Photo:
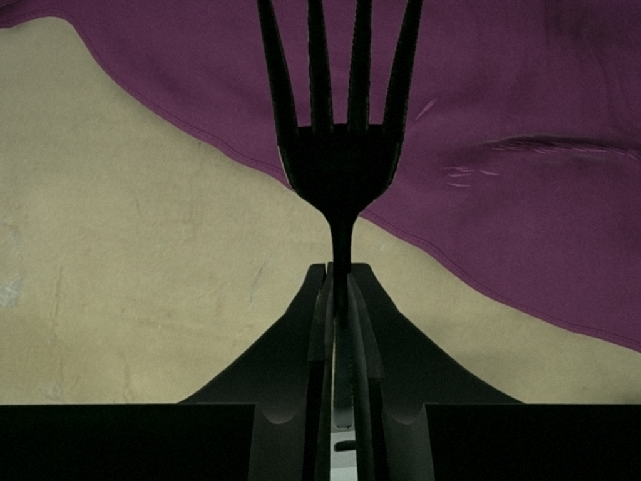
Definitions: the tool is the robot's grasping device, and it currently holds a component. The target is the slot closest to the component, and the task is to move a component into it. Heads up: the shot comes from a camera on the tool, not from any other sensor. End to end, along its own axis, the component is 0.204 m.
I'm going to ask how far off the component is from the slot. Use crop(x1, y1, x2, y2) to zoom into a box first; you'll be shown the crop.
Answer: crop(290, 350, 410, 470)
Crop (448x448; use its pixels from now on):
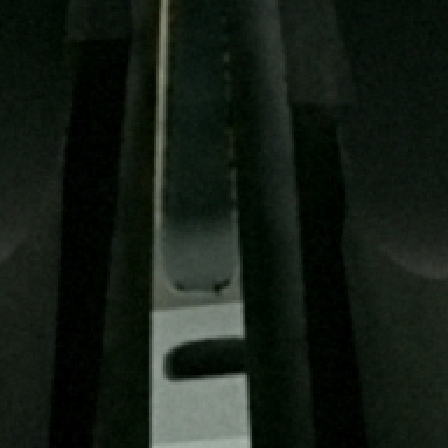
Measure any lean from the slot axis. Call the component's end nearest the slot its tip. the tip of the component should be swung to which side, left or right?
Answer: right
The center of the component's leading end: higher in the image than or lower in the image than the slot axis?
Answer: Higher
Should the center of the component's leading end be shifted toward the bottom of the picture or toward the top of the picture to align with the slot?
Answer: Down
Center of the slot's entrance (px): (211, 357)
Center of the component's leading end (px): (199, 290)
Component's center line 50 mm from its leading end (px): (199, 128)
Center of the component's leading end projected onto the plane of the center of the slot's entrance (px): (235, 327)
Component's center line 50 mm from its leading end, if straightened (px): (42, 128)
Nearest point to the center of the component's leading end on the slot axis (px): (174, 322)
